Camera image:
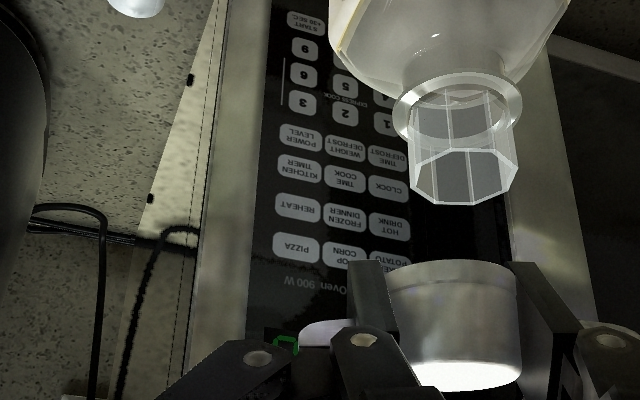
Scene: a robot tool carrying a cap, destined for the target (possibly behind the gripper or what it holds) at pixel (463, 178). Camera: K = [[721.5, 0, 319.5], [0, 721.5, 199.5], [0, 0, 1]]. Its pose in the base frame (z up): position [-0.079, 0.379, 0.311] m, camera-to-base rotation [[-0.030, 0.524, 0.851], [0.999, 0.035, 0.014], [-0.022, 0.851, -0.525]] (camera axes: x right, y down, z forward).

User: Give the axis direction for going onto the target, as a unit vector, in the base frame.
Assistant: [0.00, 0.00, -1.00]
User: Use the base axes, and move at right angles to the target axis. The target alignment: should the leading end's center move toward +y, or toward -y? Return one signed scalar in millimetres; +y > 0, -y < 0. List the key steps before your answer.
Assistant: Move to the right ≈ 6.4 mm, along [-0.23, 0.97, 0.00]
Move away from the viewer ≈ -1.7 mm, along [0.97, 0.23, 0.00]
y: 6.4 × 0.97 + -1.7 × 0.23 = 5.8 mm
=> 5.8
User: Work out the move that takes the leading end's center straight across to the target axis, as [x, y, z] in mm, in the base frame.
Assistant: [-3.1, 5.9, 0.0]
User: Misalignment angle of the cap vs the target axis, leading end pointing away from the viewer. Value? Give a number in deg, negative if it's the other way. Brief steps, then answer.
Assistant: If it were straight, the cap would be seen about 65° from end-on
It's seen about 71° from end-on
Its rear end leans 71 - 65 = 6° away from the viewer, so its leading end points toward the viewer
=> -6
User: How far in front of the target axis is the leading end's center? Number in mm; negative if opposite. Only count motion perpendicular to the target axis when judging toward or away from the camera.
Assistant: -1.7
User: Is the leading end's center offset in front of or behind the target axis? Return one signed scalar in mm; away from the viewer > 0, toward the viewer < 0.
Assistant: 1.7
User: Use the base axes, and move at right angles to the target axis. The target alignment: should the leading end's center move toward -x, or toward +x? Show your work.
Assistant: Move to the right ≈ 6.4 mm, along [-0.23, 0.97, 0.00]
Move away from the viewer ≈ -1.7 mm, along [0.97, 0.23, 0.00]
x: 6.4 × -0.23 + -1.7 × 0.97 = -3.1 mm
=> -x
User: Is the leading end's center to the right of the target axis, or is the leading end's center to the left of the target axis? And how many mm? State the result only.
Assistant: Left, 6.4 mm
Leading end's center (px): (444, 283)
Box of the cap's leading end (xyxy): [375, 258, 515, 305]
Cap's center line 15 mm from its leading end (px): (449, 348)
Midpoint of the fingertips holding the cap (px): (437, 298)
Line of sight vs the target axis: 57°
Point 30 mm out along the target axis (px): (474, 291)
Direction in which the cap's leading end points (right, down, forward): [0.00, -0.90, 0.44]
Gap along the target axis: 26.9 mm
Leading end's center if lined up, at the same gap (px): (472, 278)
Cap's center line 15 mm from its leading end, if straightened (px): (449, 346)
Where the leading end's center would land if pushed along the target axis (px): (436, 184)
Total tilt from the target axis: 5°
